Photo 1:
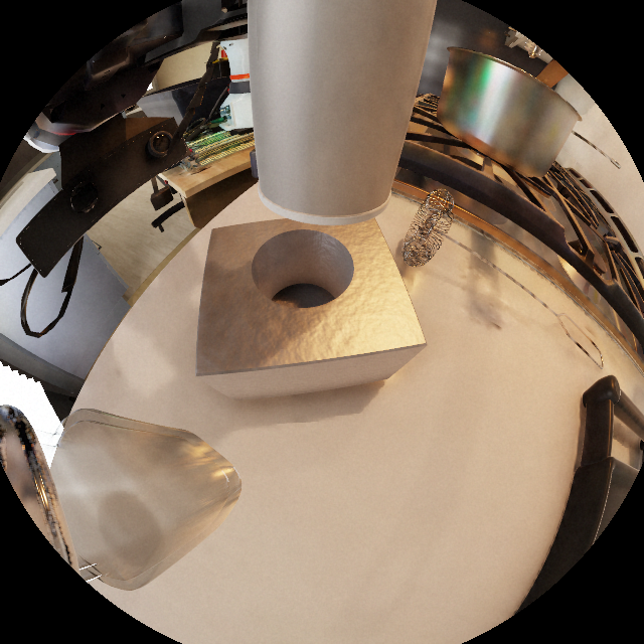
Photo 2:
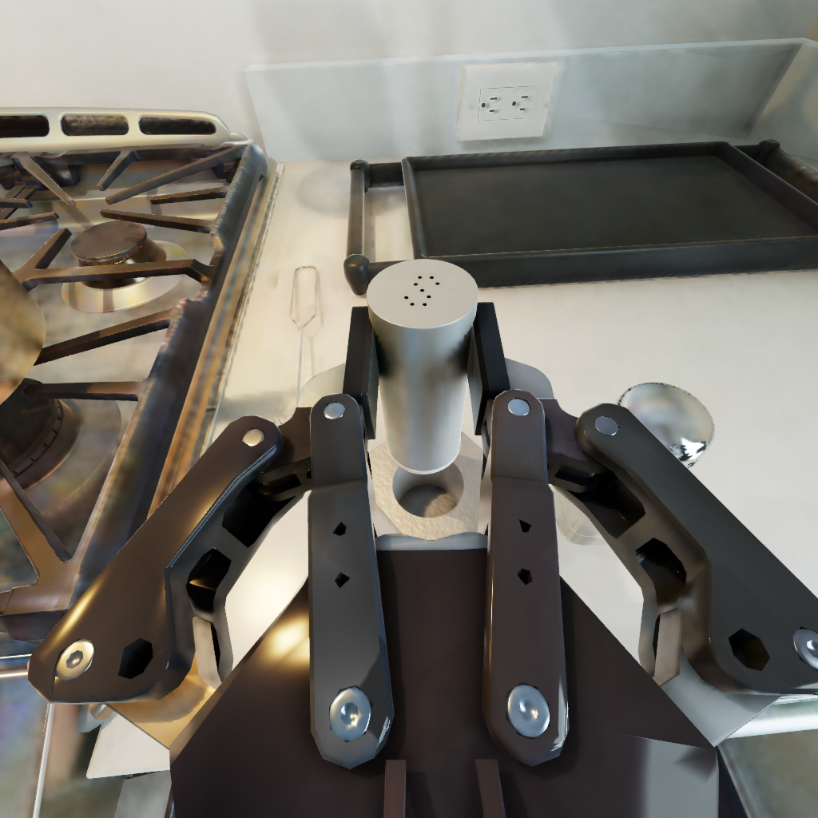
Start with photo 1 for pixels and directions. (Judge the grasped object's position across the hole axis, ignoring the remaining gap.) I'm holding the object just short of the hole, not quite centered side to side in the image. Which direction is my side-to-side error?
Rightward.
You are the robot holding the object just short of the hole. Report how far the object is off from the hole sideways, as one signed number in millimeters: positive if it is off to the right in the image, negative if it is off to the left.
+6 mm
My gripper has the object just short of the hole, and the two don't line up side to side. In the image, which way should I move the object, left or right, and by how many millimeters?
Left, 6 mm
